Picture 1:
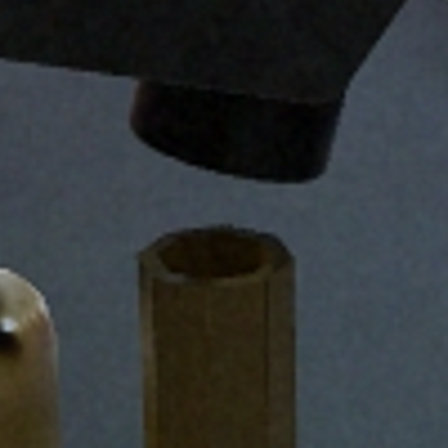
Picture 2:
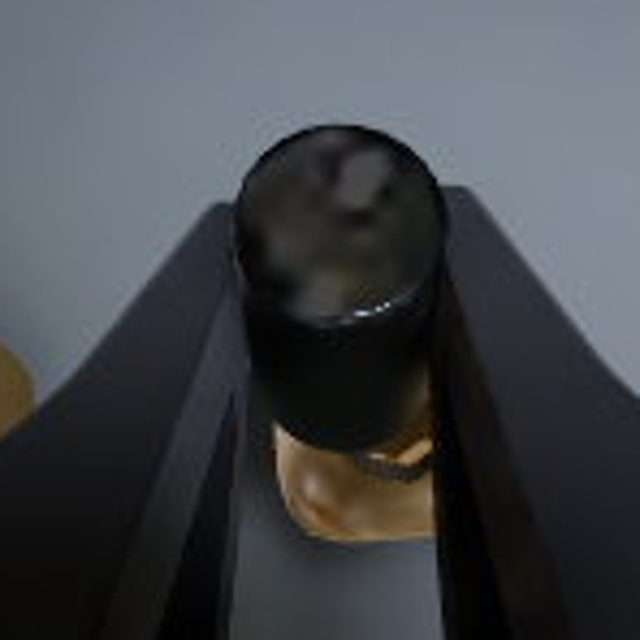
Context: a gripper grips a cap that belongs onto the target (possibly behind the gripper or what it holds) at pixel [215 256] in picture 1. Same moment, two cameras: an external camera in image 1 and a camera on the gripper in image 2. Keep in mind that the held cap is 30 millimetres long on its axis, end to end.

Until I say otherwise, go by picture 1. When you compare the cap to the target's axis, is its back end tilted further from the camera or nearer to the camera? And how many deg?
8° further

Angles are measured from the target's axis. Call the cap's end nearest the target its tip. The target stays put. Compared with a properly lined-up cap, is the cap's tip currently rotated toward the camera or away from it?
The tip is rotated 8° toward the camera.

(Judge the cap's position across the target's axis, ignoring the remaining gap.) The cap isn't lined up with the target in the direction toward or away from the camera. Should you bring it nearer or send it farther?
Nearer

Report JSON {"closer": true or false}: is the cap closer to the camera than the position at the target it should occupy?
{"closer": false}

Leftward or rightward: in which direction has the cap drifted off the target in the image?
Rightward

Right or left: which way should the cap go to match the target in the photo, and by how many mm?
Left, 1.0 mm

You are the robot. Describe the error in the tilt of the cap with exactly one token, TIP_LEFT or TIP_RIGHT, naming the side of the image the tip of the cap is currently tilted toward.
TIP_LEFT

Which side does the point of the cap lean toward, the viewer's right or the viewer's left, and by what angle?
The viewer's left, 15°
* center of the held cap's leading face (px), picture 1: (225, 154)
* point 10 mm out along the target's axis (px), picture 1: (211, 134)
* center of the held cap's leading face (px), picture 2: (341, 361)
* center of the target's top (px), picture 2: (398, 411)
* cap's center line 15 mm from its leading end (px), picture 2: (340, 295)
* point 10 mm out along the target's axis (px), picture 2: (404, 410)
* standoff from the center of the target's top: 5.7 mm
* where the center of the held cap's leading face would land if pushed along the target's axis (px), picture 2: (340, 364)
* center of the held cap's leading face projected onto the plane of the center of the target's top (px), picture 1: (227, 222)
